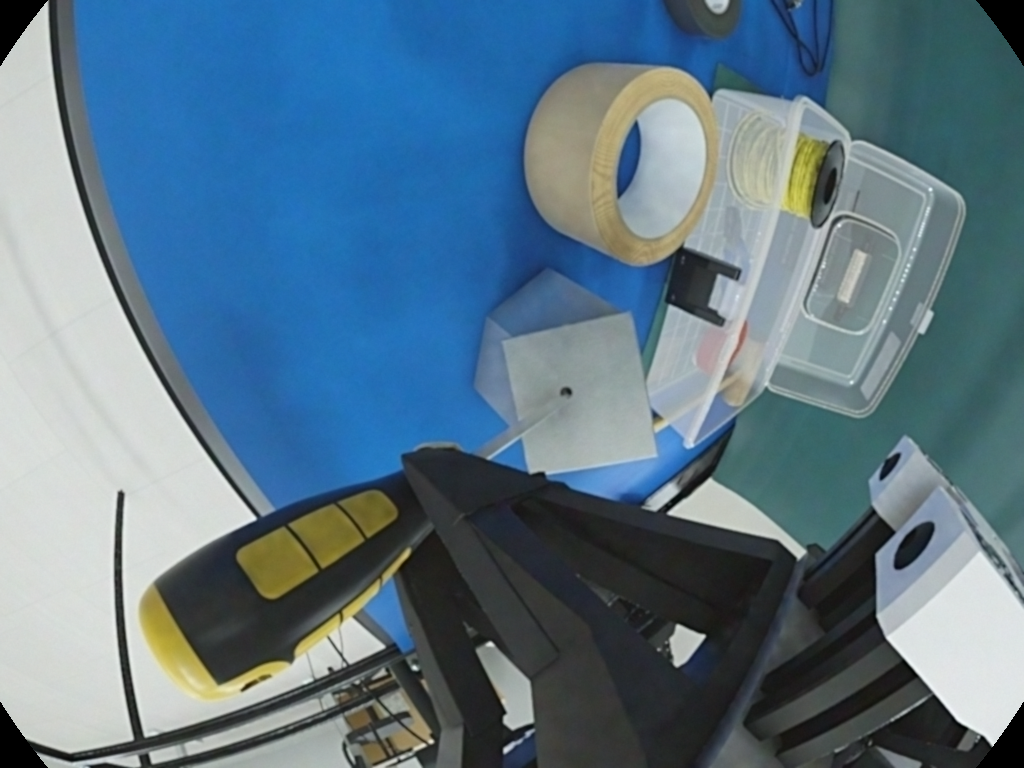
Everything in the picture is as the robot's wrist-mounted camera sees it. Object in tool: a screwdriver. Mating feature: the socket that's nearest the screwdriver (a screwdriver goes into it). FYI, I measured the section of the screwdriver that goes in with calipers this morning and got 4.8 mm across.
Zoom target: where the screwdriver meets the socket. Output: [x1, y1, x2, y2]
[520, 350, 620, 450]
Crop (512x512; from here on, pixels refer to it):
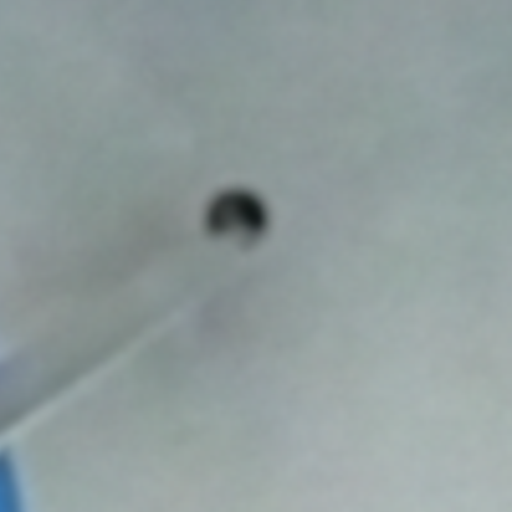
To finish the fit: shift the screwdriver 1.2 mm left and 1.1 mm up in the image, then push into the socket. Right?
Not yet. Swing the screwdriver's rear end 14.3° right and 10.7° up in the image, pivoting on its leading end. Then make that move, and push it straight in.
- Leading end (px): (235, 240)
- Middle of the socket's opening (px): (236, 219)
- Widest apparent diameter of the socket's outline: 65 px
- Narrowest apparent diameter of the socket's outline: 63 px
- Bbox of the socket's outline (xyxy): [204, 186, 268, 251]
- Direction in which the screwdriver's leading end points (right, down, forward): [0.50, -0.25, 0.83]
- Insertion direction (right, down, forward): [0.28, -0.07, 0.96]
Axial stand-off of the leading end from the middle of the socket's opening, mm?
Hard to tell when looking along the axis: roughly 0 to 14 mm. A look from the side would settle it.
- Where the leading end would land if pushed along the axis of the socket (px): (249, 231)
